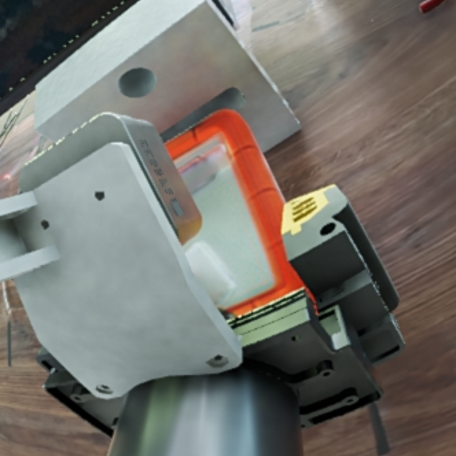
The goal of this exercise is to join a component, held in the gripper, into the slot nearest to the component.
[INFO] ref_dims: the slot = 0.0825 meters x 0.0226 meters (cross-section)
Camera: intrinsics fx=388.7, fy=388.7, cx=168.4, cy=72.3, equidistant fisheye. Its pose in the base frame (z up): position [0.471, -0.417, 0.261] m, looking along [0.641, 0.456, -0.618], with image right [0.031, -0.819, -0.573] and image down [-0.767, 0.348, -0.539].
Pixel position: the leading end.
(182, 141)

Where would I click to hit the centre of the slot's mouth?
(190, 127)

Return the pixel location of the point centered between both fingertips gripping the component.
(221, 248)

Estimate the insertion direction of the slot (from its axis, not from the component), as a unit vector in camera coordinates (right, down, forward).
[-0.22, -0.62, 0.75]

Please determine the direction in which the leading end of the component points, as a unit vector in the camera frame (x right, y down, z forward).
[-0.22, -0.63, 0.75]

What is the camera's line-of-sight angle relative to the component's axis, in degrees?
52

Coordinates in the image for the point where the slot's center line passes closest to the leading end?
(196, 143)

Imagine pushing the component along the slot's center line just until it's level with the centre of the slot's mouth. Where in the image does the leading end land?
(177, 125)

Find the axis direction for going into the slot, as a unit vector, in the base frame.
[0.95, 0.31, 0.00]

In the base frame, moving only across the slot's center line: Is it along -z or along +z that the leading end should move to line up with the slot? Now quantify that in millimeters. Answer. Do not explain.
8.7 mm -z

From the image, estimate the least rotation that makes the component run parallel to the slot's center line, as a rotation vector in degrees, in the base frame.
[0, 0, 0]

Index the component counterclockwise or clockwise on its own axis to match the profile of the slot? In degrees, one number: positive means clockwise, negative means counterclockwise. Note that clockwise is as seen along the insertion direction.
-1

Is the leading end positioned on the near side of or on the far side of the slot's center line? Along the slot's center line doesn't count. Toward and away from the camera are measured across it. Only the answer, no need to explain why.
near side

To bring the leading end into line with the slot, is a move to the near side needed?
no

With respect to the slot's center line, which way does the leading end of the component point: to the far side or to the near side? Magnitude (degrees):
0°

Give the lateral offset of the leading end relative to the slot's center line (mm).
9.9
